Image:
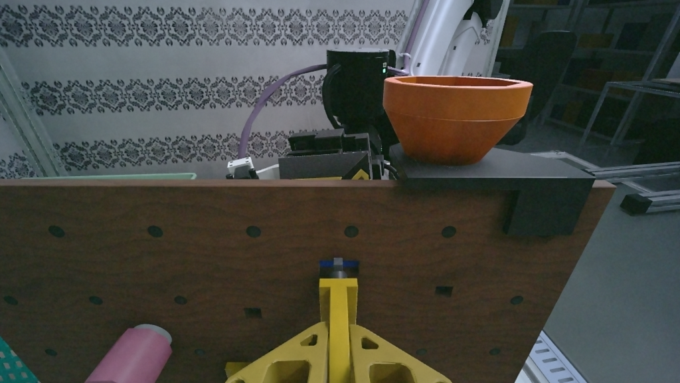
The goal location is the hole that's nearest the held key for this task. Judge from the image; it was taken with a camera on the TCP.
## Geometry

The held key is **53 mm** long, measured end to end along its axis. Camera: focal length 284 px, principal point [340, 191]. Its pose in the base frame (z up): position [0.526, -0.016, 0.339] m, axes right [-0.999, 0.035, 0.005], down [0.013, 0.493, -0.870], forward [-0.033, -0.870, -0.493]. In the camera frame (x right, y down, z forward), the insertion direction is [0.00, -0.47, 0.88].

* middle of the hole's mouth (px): [339, 268]
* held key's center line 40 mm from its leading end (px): [339, 365]
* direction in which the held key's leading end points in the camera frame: [-0.02, -0.52, 0.85]
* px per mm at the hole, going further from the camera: 1.7
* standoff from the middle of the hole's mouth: 1.1 mm
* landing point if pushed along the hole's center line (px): [337, 268]
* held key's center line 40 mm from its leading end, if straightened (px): [337, 361]
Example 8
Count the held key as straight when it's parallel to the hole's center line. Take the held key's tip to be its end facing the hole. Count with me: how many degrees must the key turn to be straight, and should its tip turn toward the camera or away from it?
3 degrees, away from the camera.
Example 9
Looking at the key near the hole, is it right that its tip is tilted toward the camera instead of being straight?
Yes
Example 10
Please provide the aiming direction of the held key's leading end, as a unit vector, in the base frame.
[-0.02, -1.00, 0.04]
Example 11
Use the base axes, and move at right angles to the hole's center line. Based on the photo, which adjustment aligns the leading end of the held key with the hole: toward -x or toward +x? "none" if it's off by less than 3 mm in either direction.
none
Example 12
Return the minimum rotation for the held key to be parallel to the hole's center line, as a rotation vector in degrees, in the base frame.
[3, 0, -1]
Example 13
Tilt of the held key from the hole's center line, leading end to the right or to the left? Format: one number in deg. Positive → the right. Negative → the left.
-1
